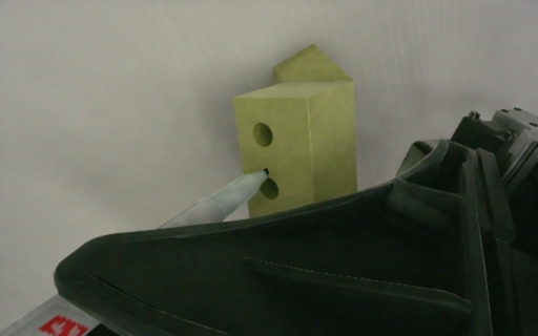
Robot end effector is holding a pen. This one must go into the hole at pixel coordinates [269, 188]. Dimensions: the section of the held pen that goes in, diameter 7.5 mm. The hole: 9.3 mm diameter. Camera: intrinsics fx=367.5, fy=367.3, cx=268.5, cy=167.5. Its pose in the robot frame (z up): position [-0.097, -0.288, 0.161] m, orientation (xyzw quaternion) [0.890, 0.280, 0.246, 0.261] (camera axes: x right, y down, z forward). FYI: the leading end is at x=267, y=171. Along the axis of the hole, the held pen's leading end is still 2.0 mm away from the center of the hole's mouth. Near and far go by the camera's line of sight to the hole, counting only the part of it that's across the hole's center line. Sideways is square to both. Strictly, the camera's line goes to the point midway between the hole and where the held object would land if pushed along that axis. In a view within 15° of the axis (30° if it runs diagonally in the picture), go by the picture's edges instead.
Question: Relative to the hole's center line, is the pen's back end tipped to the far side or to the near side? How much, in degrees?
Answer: Near side, 3 deg
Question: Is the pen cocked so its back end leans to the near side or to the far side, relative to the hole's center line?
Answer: Near side
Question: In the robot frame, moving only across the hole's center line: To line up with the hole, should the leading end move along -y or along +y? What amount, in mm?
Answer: -y, 7.0 mm
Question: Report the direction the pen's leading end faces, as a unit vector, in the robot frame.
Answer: [0.69, 0.34, -0.64]
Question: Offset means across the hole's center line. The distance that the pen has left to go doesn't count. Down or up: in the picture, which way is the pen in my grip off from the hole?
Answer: up
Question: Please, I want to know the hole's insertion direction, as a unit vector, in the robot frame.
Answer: [0.74, 0.37, -0.57]
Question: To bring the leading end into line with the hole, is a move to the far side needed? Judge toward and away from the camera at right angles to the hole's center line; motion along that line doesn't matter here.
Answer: Yes
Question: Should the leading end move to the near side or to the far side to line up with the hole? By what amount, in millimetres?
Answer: Far side, 6.0 mm
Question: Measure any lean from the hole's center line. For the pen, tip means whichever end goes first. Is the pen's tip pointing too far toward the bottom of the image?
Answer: No
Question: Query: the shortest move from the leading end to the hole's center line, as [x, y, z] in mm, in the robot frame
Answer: [4.6, -7.0, 1.4]
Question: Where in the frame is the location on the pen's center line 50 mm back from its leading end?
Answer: x=171, y=241
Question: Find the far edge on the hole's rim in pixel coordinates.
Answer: x=261, y=192
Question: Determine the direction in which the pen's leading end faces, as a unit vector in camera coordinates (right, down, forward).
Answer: [0.52, -0.37, 0.77]
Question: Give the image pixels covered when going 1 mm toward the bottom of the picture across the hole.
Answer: 2.6
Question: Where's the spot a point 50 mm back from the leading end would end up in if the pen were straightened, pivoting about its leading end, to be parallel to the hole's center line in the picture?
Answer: x=159, y=232
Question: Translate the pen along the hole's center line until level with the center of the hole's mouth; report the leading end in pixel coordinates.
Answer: x=270, y=169
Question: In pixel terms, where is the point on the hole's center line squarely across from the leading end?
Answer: x=265, y=190
